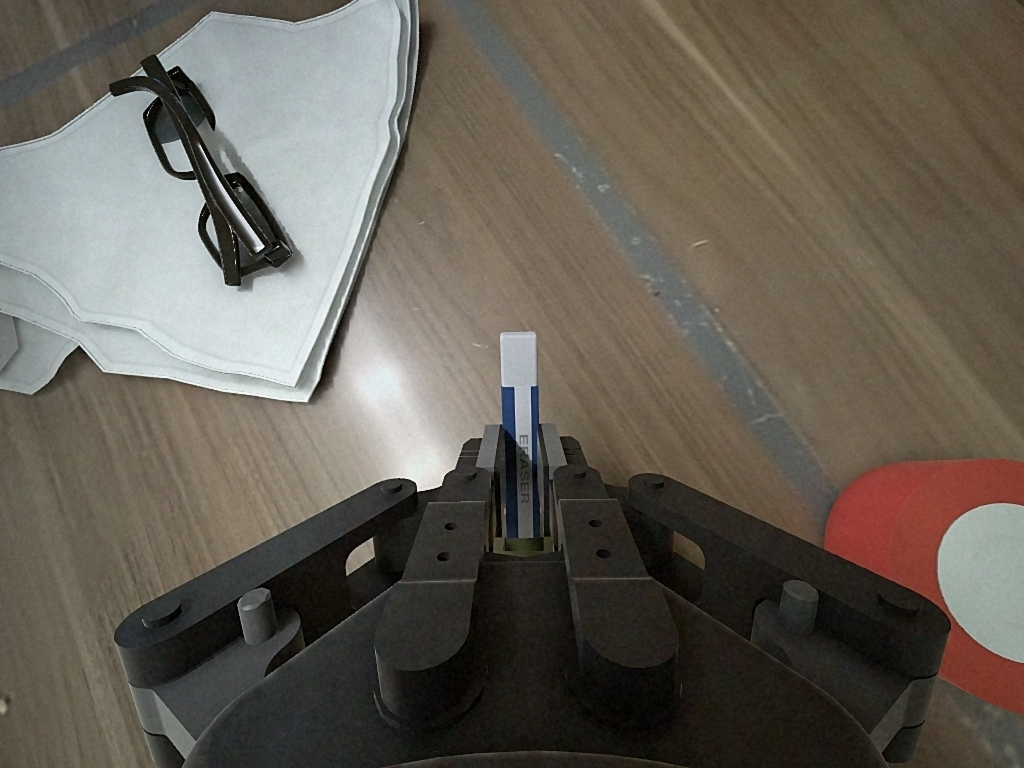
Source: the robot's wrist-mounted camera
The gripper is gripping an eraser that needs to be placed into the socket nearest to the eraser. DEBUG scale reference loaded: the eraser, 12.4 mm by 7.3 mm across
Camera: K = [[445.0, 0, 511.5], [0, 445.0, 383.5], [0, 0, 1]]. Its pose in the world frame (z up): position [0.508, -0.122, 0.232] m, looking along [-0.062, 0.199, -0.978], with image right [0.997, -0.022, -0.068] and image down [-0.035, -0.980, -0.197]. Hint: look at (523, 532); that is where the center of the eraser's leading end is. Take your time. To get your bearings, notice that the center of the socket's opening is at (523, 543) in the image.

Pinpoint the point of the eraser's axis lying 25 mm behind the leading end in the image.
(521, 472)
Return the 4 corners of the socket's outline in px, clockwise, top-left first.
(504, 537), (543, 536), (543, 550), (502, 551)
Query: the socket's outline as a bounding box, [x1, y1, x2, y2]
[502, 536, 543, 551]
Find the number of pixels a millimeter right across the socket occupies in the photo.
2.6
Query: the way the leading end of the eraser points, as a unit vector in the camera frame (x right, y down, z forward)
[0.03, 0.96, 0.27]
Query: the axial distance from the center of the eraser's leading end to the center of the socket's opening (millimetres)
7.0
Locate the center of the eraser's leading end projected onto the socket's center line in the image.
(522, 526)
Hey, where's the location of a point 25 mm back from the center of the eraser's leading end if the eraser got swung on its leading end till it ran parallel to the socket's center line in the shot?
(520, 468)
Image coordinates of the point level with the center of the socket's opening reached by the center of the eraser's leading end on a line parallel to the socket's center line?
(523, 550)
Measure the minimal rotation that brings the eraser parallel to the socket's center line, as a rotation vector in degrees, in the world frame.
[-7, 0, 1]
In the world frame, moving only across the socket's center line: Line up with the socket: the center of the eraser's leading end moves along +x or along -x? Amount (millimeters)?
0.3 mm -x
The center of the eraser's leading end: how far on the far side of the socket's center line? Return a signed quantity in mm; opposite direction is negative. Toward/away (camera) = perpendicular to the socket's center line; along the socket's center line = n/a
-4.8
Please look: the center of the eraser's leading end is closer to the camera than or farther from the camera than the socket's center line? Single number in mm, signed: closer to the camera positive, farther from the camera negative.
4.8
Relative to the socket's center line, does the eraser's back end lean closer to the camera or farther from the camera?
Closer
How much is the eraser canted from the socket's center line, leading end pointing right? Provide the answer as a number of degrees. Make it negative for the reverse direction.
-1
